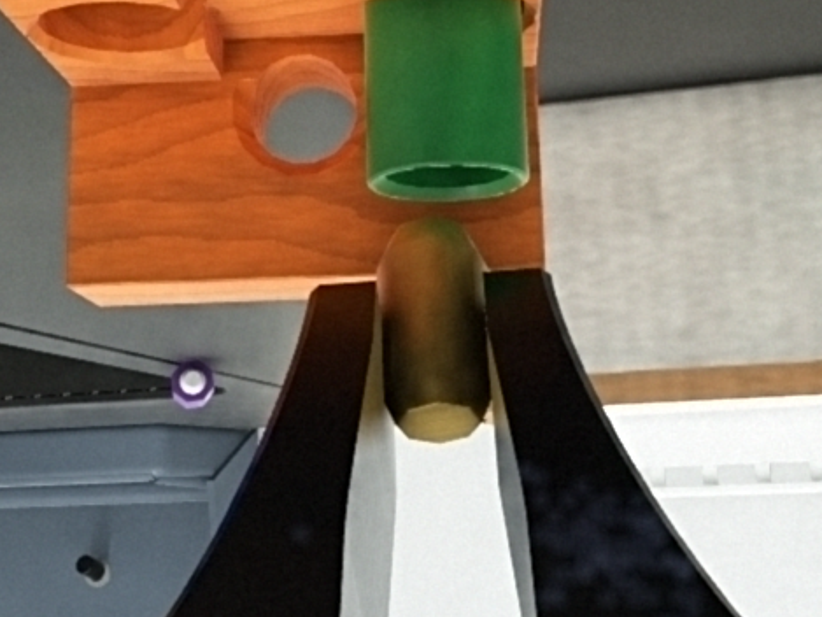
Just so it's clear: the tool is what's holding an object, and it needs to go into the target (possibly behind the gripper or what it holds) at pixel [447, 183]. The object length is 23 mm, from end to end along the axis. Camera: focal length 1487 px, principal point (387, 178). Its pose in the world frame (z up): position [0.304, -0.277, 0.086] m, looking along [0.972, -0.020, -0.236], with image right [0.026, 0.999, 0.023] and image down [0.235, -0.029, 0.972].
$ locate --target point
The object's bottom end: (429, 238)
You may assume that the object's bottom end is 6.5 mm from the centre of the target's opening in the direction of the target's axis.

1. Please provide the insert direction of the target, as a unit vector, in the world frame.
[0.00, 0.00, -1.00]
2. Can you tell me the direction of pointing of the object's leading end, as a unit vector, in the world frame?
[0.41, -0.01, -0.91]
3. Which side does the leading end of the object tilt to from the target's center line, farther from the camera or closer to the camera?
farther
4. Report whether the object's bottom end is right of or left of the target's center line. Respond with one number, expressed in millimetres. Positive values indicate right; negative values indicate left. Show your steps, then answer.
Leading end at (429, 238), target at (447, 183)
Gap along the axis ≈ 6.5 mm
Pushed straight in, it lands at (428, 180)
Its miss has a component of 19.7 px left
Scale that way ≈ 9.02 px/mm
Offset = 19.7 / 9.02 = 2.2 mm
Answer: -2.2
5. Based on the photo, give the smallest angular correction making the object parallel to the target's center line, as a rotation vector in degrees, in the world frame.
[1, 24, 0]
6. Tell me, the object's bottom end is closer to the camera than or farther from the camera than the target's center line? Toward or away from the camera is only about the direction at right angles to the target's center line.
closer
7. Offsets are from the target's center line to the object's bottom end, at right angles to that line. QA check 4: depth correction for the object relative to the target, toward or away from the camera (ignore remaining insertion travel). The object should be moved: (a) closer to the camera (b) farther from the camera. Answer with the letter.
b
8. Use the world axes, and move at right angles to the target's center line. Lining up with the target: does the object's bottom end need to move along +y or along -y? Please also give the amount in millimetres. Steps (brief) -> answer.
Move right ≈ 2.2 mm, along [-0.01, 1.00, 0.00]
Move farther from the camera ≈ 1.6 mm, along [1.00, 0.01, 0.00]
y: 2.2 × 1.0 + 1.6 × 0.01 = 2.2 mm
Answer: +y, 2.2 mm
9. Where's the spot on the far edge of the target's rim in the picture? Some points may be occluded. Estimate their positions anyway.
(447, 199)
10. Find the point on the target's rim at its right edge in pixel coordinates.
(517, 181)
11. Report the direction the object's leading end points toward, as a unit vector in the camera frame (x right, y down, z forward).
[-0.02, -0.79, 0.61]
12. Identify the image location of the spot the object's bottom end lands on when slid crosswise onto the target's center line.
(449, 240)
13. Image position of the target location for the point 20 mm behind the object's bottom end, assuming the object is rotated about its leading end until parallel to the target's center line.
(435, 422)
